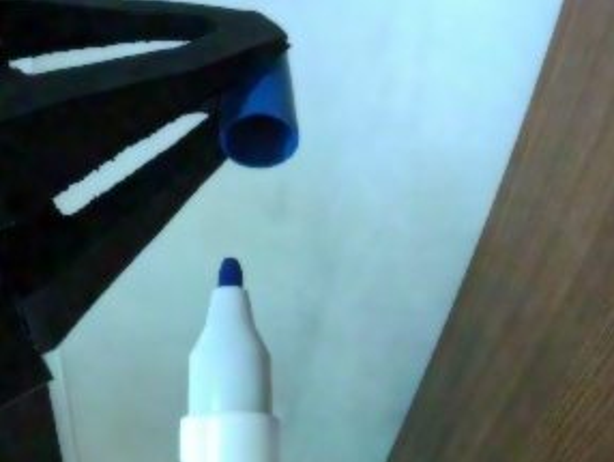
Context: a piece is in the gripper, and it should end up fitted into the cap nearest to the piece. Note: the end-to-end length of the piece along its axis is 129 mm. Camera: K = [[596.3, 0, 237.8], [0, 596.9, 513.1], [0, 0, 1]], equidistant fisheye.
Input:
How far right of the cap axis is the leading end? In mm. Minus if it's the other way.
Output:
-5.3
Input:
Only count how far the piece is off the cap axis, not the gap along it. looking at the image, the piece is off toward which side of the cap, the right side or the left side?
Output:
the left side
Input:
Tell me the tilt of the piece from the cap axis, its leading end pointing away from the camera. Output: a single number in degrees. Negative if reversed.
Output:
-14.5
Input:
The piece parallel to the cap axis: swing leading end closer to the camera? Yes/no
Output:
No
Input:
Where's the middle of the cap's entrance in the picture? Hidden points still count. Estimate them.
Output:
(259, 140)
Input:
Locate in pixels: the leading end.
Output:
(230, 257)
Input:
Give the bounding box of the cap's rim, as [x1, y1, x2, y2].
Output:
[224, 114, 294, 165]
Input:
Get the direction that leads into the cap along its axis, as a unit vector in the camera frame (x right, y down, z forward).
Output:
[0.00, -0.96, 0.27]
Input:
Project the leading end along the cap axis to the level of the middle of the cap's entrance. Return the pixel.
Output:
(231, 142)
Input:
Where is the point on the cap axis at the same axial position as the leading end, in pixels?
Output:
(263, 255)
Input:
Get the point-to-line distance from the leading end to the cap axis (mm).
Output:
5.4 mm
